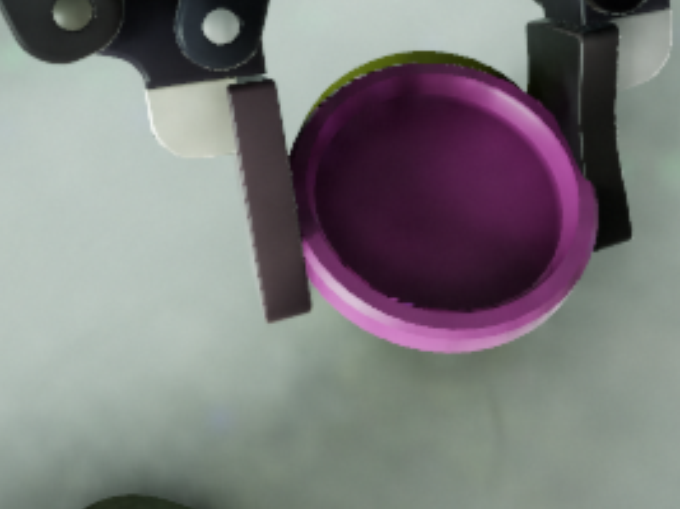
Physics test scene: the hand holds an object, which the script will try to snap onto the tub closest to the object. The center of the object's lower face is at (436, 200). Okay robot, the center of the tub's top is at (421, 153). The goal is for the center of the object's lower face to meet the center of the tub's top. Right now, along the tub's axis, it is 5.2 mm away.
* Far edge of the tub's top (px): (414, 49)
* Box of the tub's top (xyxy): [293, 50, 551, 279]
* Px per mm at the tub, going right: 5.6
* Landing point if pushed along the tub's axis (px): (437, 214)
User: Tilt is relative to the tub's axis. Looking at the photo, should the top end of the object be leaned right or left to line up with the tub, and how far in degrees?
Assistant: Left, 9°
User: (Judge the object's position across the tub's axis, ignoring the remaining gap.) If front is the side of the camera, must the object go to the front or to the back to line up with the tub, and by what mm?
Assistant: To the back, 12.1 mm.
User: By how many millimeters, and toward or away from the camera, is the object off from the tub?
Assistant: 12.1 mm toward the camera.
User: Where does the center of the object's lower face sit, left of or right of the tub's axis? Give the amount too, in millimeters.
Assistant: 2.0 mm right
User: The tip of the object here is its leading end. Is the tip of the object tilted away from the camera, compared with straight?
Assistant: No
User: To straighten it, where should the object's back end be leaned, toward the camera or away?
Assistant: It should be leaned toward the camera.
